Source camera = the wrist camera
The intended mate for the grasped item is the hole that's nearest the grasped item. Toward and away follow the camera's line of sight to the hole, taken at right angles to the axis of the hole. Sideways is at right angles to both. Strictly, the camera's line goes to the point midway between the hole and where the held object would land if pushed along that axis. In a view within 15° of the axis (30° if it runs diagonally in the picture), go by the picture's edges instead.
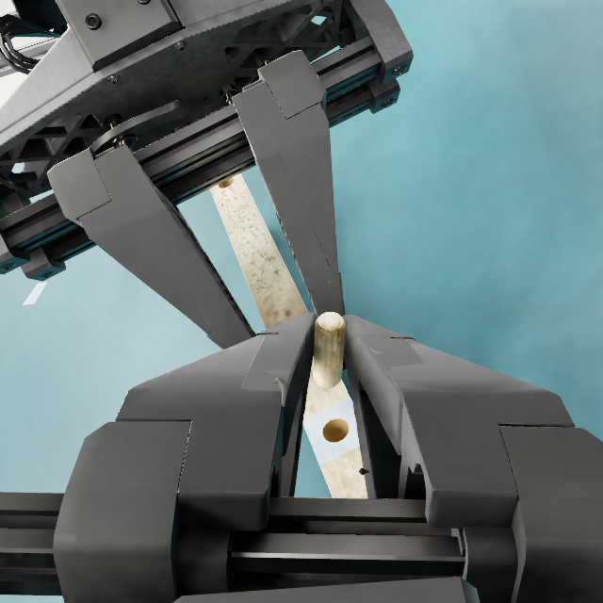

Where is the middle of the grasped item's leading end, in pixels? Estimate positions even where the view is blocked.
[327, 379]

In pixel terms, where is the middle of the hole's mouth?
[335, 430]

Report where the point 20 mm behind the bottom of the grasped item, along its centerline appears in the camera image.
[329, 333]

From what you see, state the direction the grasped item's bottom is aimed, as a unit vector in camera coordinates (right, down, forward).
[-0.01, 0.69, 0.73]

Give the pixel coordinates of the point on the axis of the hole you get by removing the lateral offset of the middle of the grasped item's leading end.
[319, 401]

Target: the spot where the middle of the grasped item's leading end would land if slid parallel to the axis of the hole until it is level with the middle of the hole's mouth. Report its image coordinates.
[342, 408]

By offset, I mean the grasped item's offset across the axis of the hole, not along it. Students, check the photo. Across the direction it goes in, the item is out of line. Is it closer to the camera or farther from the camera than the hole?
Farther

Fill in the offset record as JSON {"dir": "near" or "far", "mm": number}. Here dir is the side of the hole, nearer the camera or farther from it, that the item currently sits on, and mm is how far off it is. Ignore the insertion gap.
{"dir": "far", "mm": 5.8}

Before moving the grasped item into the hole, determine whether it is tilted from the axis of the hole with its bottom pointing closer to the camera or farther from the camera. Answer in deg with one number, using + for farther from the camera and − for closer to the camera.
9

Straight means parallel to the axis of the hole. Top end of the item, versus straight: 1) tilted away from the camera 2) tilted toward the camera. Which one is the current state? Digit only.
2
